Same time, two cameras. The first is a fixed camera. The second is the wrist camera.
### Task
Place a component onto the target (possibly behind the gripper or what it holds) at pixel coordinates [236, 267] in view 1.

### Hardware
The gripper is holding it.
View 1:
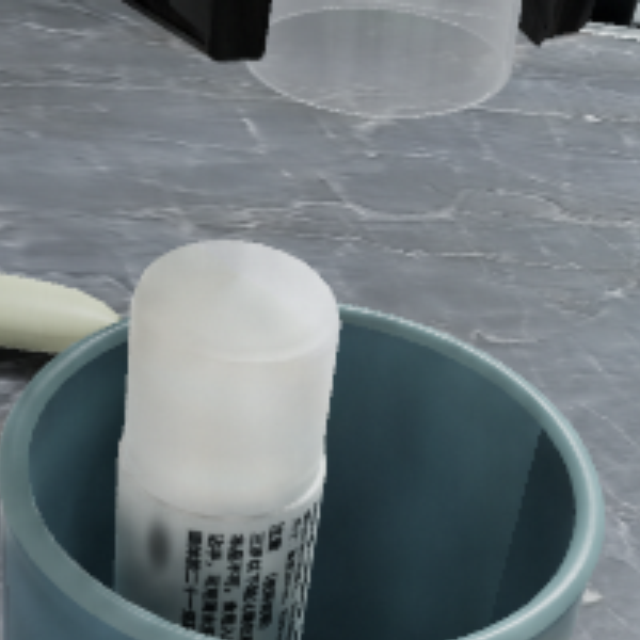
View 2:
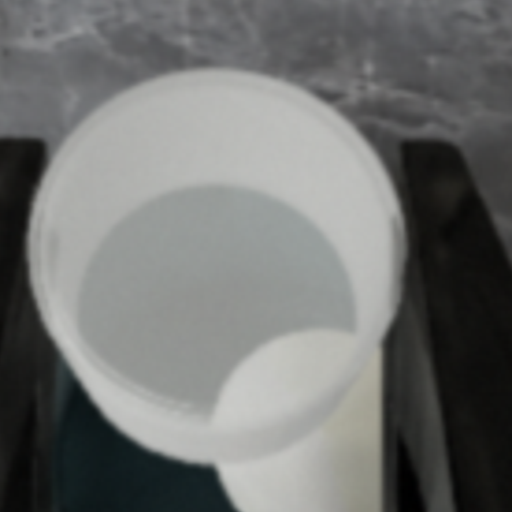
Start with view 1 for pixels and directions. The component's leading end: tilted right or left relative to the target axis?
Right
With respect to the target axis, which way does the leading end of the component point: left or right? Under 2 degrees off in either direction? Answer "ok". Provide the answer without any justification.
Right
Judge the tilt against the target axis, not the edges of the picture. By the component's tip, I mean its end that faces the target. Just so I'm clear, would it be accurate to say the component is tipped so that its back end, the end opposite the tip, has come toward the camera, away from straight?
Yes
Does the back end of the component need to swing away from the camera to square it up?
Yes
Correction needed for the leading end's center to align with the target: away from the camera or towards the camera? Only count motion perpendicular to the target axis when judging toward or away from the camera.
Away
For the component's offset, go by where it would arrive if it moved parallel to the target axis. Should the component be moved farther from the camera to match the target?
Yes
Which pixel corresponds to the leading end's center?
(376, 58)
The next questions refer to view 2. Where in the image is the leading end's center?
(216, 317)
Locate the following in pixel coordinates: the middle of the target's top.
(319, 444)
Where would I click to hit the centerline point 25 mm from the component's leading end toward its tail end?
(217, 249)
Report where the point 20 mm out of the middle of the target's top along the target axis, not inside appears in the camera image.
(321, 426)
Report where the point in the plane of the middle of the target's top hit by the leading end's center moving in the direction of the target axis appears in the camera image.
(233, 363)
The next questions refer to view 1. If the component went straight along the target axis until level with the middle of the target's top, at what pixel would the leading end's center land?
(340, 302)
